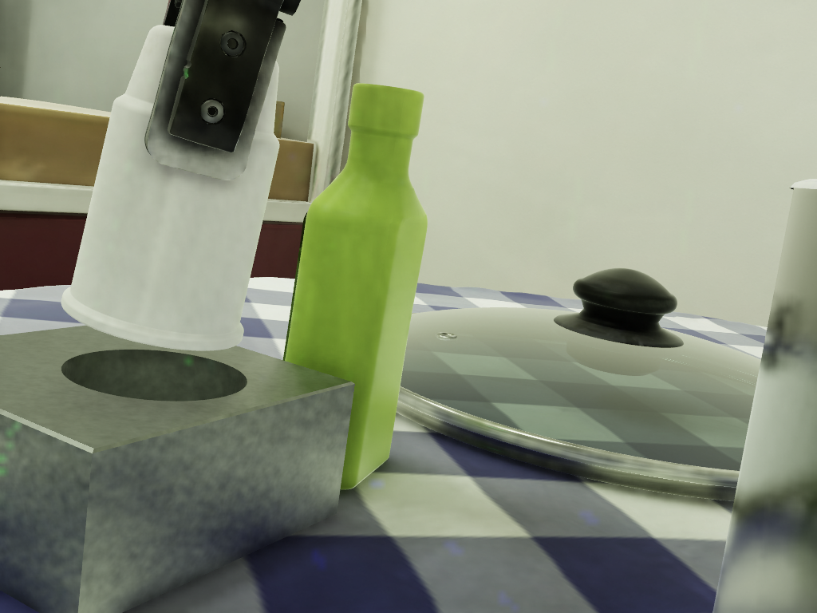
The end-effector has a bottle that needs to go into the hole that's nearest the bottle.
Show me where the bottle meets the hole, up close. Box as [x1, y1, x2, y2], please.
[0, 100, 380, 480]
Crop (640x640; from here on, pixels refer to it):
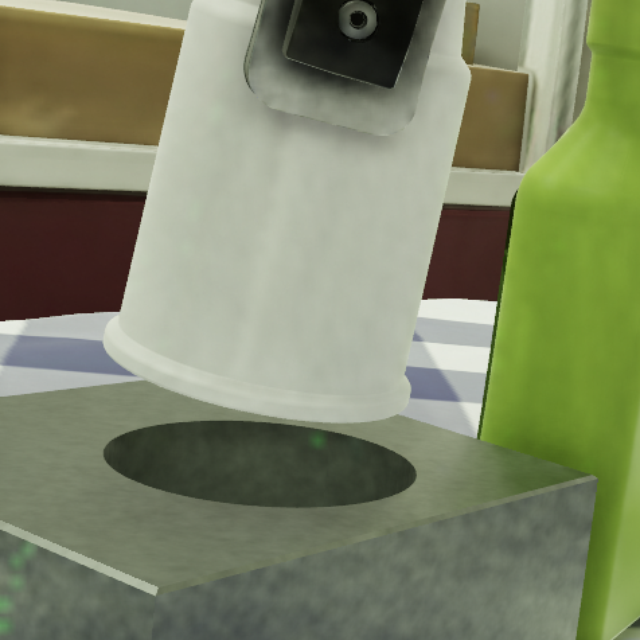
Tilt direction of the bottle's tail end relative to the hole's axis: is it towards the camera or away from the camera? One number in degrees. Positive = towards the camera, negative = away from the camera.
2.6
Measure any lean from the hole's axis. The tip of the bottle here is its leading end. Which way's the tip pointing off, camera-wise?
Away from the camera.
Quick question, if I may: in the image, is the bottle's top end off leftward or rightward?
It is off 6.7° rightward.
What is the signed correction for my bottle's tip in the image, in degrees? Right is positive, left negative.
6.7°
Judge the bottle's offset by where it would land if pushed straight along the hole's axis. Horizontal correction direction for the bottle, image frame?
right
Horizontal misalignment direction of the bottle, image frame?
left
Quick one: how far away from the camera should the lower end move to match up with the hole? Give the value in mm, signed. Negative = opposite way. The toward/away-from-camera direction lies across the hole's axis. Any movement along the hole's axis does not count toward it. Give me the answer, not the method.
-0.6
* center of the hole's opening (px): (264, 460)
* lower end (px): (259, 371)
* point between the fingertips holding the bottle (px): (305, 108)
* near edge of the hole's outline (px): (260, 506)
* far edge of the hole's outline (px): (267, 422)
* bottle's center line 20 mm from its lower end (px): (288, 241)
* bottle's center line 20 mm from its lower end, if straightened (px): (272, 237)
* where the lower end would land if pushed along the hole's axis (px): (250, 458)
